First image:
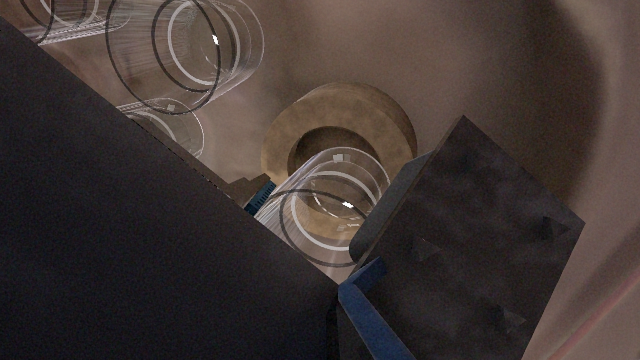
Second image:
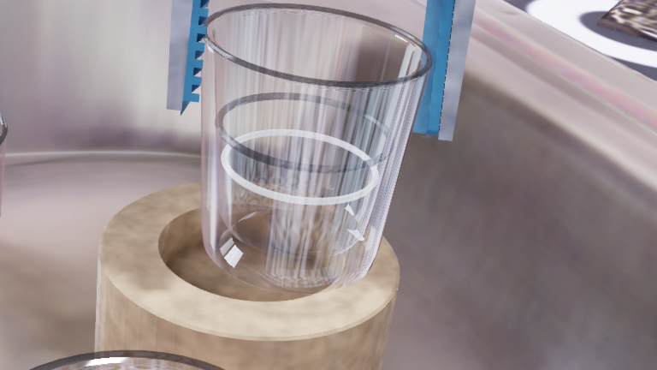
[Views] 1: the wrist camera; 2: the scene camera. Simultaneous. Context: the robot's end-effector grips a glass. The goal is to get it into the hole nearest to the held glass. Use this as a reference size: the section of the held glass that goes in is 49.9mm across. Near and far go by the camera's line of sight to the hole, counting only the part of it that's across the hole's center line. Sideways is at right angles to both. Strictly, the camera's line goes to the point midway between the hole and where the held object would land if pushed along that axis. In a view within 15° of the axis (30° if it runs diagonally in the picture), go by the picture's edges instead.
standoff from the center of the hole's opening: 1.4 mm
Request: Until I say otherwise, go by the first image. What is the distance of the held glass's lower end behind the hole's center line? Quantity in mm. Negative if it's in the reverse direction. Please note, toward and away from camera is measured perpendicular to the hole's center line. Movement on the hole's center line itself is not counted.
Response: 3.5
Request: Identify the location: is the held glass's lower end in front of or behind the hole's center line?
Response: behind
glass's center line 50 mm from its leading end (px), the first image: (319, 241)
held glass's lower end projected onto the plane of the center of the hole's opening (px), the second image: (287, 253)
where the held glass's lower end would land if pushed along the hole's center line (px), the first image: (346, 187)
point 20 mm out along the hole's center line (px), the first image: (323, 190)
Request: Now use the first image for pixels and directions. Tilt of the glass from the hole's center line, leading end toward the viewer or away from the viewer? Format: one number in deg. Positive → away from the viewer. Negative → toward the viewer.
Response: 0
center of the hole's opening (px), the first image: (333, 173)
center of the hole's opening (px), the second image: (252, 248)
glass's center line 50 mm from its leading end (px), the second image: (312, 79)
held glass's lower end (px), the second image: (288, 249)
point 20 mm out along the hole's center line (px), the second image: (260, 184)
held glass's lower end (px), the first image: (345, 188)
